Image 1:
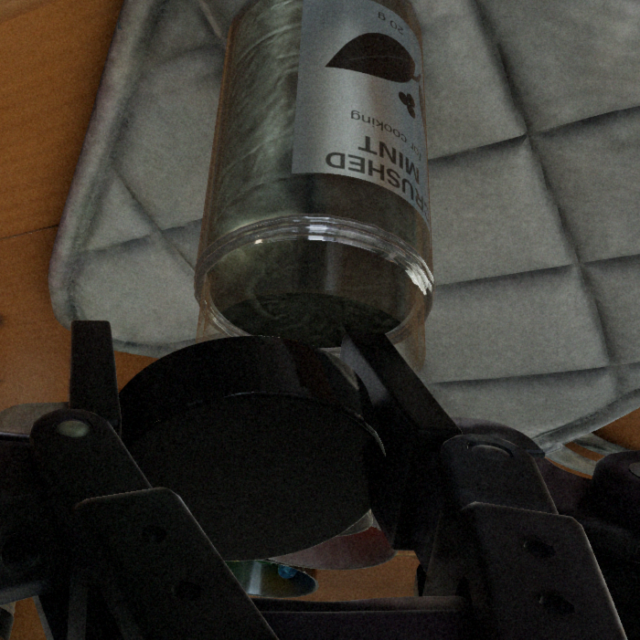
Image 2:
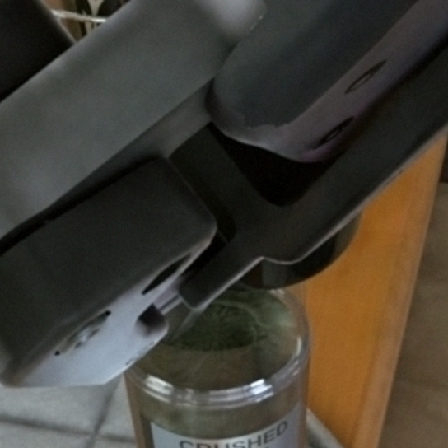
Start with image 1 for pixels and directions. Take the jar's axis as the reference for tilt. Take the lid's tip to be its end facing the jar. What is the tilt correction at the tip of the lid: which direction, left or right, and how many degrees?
Right, 12°

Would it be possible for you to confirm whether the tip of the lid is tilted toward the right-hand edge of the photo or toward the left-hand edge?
It is tilted toward the left-hand edge.

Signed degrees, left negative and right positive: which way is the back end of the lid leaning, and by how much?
+12°

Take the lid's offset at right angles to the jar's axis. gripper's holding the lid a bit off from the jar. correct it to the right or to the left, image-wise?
to the right

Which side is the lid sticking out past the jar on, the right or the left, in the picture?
left

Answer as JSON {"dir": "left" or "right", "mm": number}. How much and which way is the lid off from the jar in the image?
{"dir": "left", "mm": 11}

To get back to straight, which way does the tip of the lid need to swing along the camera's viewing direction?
Toward the camera

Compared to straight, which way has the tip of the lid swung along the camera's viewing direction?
Away from the camera

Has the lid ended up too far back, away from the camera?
No
